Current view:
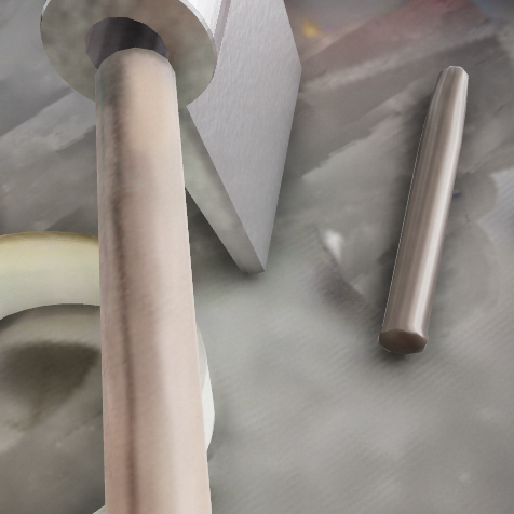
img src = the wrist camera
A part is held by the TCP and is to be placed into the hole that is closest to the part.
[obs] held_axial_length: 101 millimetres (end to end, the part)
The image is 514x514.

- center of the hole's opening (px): (126, 52)
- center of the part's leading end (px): (134, 81)
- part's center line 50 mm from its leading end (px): (152, 416)
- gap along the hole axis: 4.4 mm
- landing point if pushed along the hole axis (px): (141, 56)
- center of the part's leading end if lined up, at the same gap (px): (119, 78)
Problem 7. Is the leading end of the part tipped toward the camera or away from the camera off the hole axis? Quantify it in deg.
away, 9°
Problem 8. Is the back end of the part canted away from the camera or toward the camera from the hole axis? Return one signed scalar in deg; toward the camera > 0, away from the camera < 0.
9
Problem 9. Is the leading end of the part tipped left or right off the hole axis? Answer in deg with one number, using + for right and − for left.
-13
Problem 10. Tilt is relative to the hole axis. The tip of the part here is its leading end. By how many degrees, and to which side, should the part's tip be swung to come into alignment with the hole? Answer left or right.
13 degrees, right
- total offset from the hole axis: 2.1 mm
